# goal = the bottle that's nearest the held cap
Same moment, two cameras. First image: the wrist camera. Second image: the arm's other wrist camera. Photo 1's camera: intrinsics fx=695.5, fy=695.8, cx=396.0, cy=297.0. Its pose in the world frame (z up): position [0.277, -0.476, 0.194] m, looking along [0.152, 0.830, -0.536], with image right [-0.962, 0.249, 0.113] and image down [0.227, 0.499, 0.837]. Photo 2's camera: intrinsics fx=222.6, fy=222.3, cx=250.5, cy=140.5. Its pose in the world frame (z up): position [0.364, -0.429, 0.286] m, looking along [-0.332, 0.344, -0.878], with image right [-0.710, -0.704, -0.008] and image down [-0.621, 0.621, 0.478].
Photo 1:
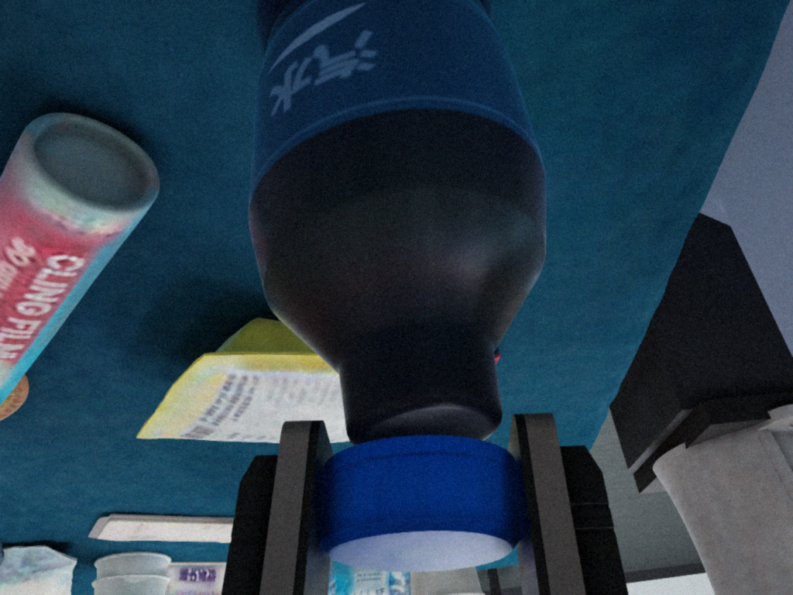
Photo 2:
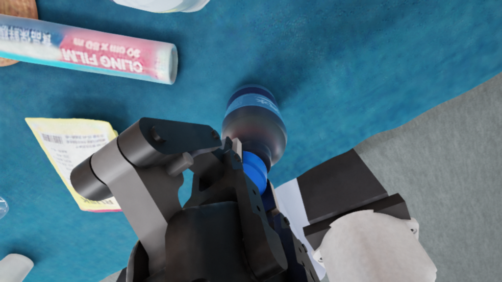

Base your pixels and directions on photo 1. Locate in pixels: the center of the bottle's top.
x=426, y=435
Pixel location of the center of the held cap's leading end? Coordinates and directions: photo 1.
x=419, y=468
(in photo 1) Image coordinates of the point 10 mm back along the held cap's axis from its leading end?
x=421, y=524
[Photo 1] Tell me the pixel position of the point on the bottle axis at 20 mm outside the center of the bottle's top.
x=443, y=552
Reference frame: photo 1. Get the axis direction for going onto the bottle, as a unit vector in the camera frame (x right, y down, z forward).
[-0.11, -0.84, 0.54]
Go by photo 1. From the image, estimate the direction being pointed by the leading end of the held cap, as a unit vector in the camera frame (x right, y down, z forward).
[-0.02, -0.84, 0.55]
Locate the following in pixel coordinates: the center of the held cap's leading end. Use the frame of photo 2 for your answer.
x=244, y=171
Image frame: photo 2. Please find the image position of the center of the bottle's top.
x=252, y=166
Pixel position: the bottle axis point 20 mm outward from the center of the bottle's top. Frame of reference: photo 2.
x=252, y=184
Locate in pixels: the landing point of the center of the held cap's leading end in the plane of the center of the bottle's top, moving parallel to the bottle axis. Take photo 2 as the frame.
x=244, y=168
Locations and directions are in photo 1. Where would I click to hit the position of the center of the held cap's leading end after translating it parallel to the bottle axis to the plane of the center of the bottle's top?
x=416, y=448
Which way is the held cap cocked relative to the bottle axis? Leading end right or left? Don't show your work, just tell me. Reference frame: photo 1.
Right
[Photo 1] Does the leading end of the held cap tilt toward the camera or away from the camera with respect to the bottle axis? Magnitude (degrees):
1 degree away
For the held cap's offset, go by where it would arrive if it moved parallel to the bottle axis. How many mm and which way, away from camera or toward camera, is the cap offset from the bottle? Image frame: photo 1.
6.0 mm away from the camera.
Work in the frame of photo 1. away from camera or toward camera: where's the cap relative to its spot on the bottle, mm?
away from camera, 6.0 mm
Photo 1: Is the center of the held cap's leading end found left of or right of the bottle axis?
Left
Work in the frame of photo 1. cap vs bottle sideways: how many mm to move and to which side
2.2 mm, right
